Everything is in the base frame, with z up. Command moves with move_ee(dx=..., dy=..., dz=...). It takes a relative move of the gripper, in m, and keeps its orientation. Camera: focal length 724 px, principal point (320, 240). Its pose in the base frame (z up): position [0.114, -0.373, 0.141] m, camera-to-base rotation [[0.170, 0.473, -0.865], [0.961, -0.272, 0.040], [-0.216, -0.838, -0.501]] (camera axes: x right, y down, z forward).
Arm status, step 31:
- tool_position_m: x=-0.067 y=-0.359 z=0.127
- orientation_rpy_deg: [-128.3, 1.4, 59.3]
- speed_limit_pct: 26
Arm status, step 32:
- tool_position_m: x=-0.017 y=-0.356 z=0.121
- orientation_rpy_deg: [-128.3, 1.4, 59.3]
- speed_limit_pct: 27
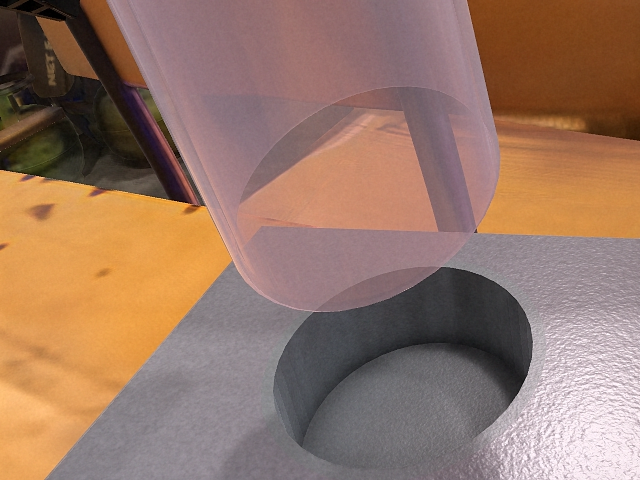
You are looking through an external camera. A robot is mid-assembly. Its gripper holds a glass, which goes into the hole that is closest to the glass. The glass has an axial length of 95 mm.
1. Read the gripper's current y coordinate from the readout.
-0.356

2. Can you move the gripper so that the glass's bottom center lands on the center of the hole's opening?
move_ee(dx=0.003, dy=0.001, dz=-0.043)

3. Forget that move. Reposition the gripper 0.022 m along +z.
move_ee(dx=0.000, dy=0.000, dz=0.022)

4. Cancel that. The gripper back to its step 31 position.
move_ee(dx=-0.050, dy=-0.003, dz=0.006)
